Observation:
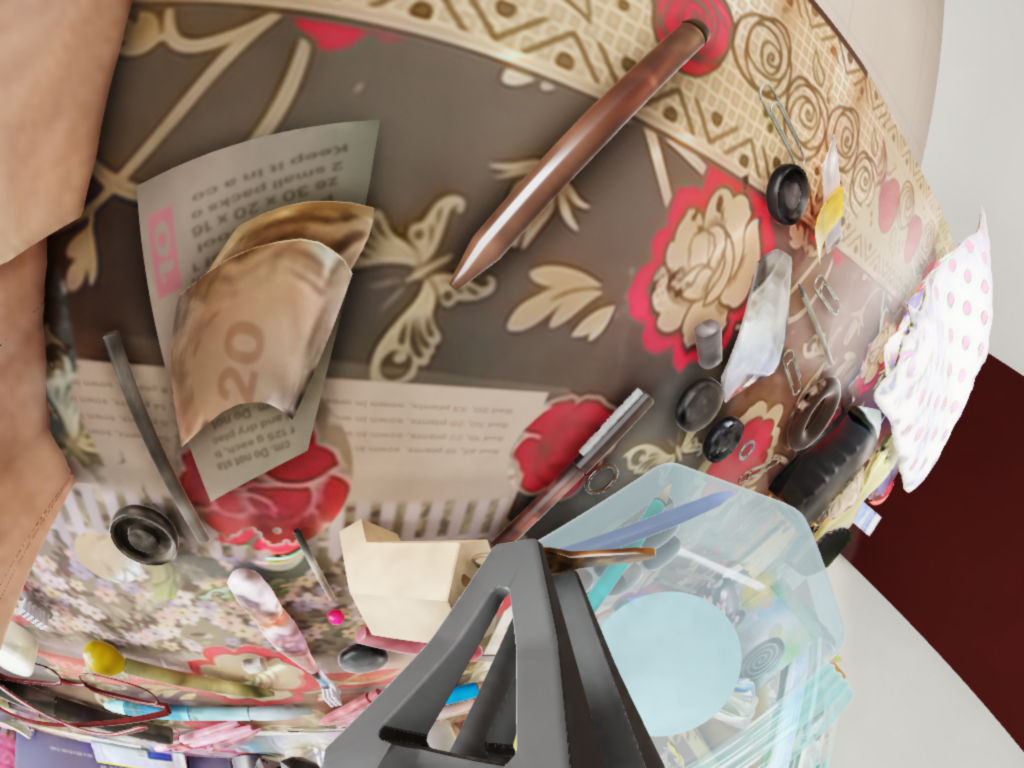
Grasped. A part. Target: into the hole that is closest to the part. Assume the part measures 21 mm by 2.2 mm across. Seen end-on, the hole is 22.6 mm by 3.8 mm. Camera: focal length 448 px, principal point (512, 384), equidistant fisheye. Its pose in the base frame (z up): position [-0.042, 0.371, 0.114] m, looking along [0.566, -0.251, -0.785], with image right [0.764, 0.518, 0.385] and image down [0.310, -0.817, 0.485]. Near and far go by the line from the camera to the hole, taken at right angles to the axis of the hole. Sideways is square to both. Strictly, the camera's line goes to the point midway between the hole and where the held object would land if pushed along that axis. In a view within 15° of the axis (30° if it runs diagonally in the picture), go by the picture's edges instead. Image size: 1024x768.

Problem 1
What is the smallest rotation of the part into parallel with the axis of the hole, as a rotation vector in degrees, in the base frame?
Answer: [0, 0, 0]

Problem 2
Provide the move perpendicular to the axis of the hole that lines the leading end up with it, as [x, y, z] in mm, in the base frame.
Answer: [3.4, -6.5, 5.7]

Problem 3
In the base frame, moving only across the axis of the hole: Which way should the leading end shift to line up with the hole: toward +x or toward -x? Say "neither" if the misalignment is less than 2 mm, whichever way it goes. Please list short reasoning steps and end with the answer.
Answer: Move toward the bottom of the picture ≈ 8.7 mm, along [0.06, -0.63, 0.77]
Move further from the camera ≈ 3.2 mm, along [0.89, -0.31, -0.32]
x: 8.7 × 0.06 + 3.2 × 0.89 = 3.4 mm
Final answer: +x

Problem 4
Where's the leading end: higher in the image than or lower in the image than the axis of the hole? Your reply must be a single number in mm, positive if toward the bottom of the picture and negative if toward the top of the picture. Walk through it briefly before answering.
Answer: Leading end at (473, 563), hole at (478, 591)
Gap along the axis ≈ 0.3 mm
Pushed straight in, it lands at (473, 563)
Its miss has a component of 27.2 px toward the top of the picture
Scale that way ≈ 3.11 px/mm
Offset = 27.2 / 3.11 = 8.7 mm
Final answer: -8.7

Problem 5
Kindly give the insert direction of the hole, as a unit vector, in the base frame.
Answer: [-0.45, -0.71, -0.54]

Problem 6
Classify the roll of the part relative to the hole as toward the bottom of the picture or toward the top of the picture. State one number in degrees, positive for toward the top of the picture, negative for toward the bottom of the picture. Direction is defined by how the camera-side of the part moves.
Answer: -2
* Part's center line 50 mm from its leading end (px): (636, 554)
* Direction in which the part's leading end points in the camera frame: [-0.92, 0.18, 0.35]
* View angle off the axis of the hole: 62°
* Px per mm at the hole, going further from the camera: 1.5
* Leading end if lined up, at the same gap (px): (478, 591)
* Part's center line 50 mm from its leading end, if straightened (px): (636, 555)
